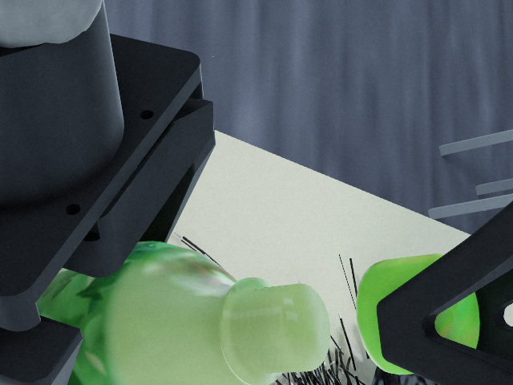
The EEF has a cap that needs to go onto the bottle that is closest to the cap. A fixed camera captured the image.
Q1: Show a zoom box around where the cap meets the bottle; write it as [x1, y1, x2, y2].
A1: [243, 115, 513, 385]
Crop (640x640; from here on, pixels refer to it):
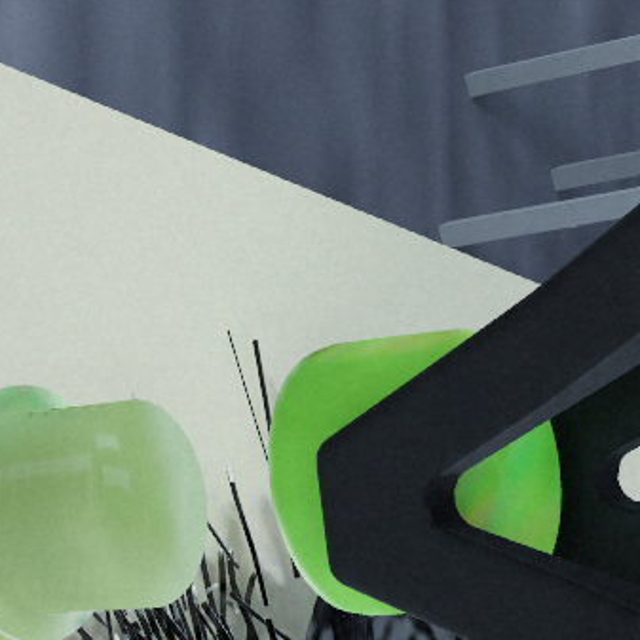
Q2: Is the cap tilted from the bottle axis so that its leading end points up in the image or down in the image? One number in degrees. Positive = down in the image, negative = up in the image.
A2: 1.0
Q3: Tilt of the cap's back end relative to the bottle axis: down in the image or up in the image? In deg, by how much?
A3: 1.0° up
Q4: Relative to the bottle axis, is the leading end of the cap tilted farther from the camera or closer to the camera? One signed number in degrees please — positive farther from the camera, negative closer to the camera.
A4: 1.3
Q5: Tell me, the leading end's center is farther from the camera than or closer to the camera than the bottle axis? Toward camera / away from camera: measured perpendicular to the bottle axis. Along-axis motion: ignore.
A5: farther
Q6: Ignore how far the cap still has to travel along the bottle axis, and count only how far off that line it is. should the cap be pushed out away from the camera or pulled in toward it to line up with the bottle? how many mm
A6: pulled in toward the camera, 4.3 mm
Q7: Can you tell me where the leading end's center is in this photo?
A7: (347, 479)
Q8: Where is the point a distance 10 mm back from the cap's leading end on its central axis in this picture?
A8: (423, 469)
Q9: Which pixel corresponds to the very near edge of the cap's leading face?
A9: (268, 487)
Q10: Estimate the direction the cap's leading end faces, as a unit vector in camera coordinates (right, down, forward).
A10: [-0.74, 0.19, 0.64]
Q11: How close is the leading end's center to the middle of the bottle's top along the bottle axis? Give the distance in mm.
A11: 24.9 mm
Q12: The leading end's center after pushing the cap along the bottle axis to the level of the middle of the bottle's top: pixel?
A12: (169, 498)
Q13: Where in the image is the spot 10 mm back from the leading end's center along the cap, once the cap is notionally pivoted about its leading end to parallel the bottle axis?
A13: (424, 471)
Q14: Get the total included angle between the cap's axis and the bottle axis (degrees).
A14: 1.6
